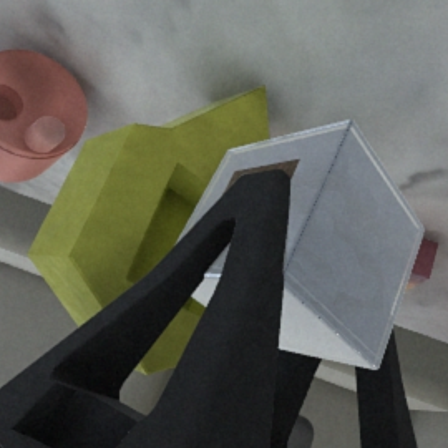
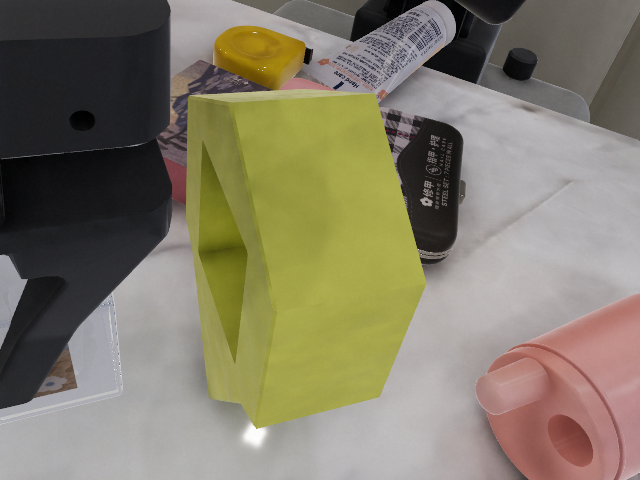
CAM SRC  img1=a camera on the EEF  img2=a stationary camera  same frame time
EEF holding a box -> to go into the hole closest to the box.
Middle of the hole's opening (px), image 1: [199, 248]
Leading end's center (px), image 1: [242, 250]
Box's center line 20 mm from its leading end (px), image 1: [291, 250]
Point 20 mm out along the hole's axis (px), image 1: [236, 249]
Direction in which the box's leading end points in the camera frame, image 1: [-0.68, -0.03, 0.73]
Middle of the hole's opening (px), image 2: [218, 252]
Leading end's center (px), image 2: [104, 279]
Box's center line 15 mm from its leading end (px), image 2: [39, 290]
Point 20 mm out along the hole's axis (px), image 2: [144, 264]
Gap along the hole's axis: 30.5 mm
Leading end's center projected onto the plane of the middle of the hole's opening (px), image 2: [225, 260]
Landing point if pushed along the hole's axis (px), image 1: [183, 248]
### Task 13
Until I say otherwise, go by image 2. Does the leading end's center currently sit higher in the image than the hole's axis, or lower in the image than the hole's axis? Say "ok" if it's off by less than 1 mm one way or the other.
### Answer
Lower
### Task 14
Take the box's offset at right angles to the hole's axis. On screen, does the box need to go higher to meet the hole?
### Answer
Yes
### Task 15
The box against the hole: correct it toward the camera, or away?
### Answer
away
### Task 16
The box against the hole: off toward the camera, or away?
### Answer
toward the camera
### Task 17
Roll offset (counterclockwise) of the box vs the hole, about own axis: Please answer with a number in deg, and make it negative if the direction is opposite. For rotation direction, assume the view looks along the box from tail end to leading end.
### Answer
-7
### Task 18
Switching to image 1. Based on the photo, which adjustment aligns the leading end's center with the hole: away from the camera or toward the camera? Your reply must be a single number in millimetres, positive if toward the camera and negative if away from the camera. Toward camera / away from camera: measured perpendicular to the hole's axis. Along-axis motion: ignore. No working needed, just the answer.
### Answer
-7.2
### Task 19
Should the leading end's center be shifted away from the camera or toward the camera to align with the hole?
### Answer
Away
